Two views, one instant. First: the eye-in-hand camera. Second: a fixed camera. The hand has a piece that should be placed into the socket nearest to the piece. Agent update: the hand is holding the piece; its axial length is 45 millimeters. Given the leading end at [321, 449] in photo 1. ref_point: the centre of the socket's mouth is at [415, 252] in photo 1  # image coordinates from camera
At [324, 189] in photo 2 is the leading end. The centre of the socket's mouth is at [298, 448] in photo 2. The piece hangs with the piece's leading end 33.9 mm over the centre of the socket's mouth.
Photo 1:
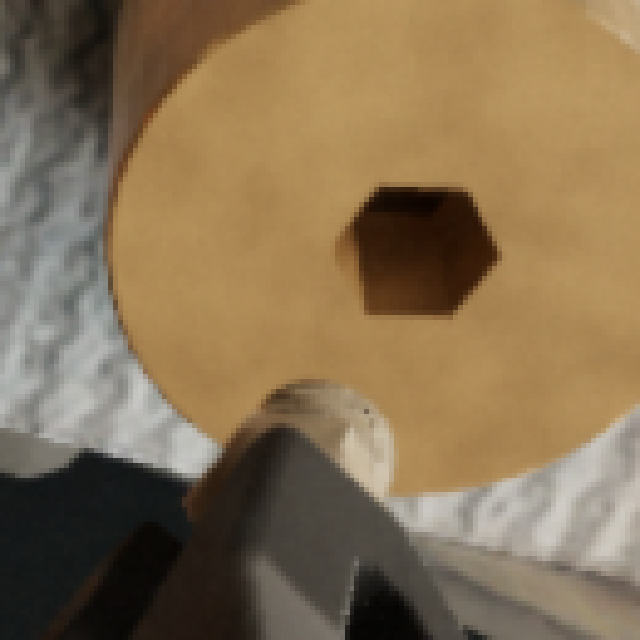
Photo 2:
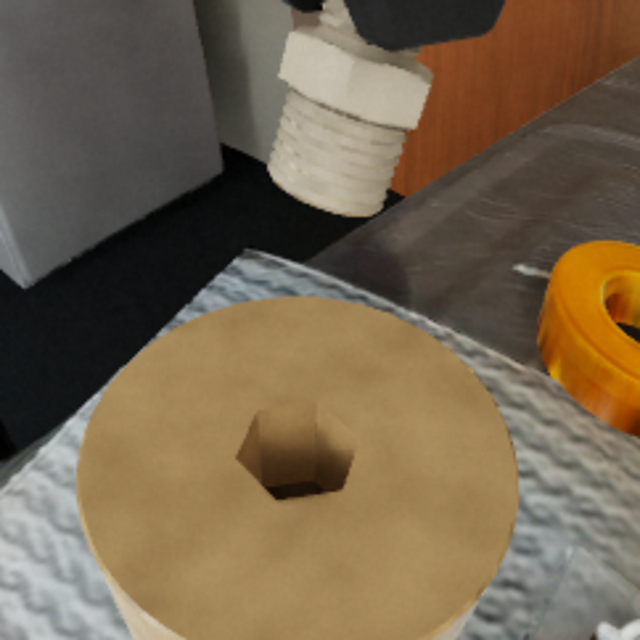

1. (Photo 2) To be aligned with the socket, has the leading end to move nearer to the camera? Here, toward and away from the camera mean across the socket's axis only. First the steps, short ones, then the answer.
Photo 2: leading end at [324, 189], socket at [298, 448]
Photo 1: leading end at [321, 449], socket at [415, 252]
Let g be the gap along the axis, d the offset away from photo 2's camera, and s the offset to the right in photo 2
s ≈ 3.5 mm
In photo 2 it looks 28.6 mm out along the axis: 0.59 g + 0.81 d - 0.03 s = 28.6
In photo 1 it looks -10.9 mm across the axis (right is positive): -1.0 d - 0.04 s = -10.9
Solving: g = 33.9 mm, d = 10.8 mm
So: yes

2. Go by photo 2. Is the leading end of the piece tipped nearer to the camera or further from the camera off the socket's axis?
nearer

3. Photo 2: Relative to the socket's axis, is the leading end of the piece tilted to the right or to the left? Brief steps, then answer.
Leading end at [324, 189]
10 mm back along its center line: [349, 108]
If it were straight, that would be at [319, 110]
The difference has a component of 30.6 px to the right
At about 9.55 px/mm, that's 30.6 / 9.55 = 3.2 mm
Its rear end leans asin(3.2 / 10) = 19° that way, so its leading end points to the left
So: left

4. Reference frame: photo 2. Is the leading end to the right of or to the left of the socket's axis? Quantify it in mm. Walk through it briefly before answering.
Leading end at [324, 189], socket at [298, 448]
Gap along the axis ≈ 33.9 mm
Pushed straight in, it lands at [324, 389]
Its miss has a component of 24.7 px to the right
Scale that way ≈ 7.0 px/mm
Offset = 24.7 / 7.0 = 3.5 mm
So: 3.5 mm right

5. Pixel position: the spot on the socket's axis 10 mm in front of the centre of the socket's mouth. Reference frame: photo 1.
[424, 307]

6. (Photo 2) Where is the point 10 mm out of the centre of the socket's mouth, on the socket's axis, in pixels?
[298, 401]

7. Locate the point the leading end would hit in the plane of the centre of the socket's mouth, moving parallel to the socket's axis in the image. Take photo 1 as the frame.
[304, 244]

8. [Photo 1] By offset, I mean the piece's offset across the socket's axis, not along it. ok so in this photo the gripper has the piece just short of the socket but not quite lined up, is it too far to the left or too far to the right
too far to the left

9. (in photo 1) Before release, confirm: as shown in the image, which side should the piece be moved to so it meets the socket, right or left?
Right

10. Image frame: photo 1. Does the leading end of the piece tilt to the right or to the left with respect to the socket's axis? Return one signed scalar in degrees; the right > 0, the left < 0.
13
